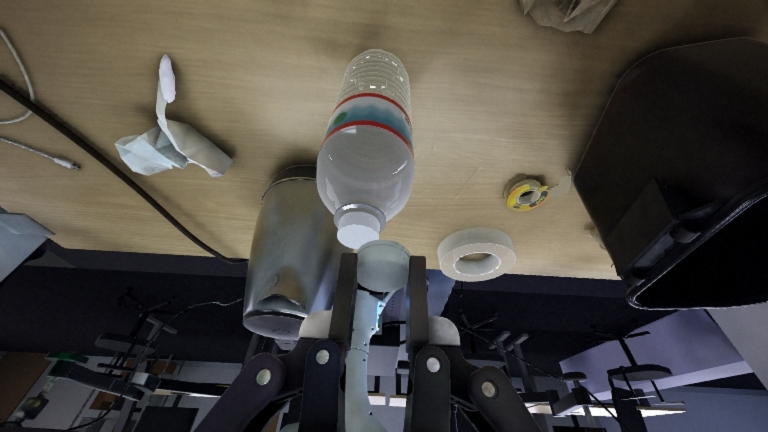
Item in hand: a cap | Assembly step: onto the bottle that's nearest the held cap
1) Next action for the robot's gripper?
Swing the cap's rear end 7.9° away from the camera, pivoting on its leading end. Move the cap 13.9 mm left. Then push it straight on.
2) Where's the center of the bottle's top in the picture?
[358, 237]
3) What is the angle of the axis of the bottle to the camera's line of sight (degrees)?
54.5°
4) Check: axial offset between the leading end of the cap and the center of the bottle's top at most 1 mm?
no
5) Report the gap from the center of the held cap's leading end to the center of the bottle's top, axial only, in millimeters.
10.8 mm
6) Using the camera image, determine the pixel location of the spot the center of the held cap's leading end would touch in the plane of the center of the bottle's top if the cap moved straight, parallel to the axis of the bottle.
[384, 240]
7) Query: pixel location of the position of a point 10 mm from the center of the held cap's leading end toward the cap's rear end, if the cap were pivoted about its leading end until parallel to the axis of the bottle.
[382, 276]
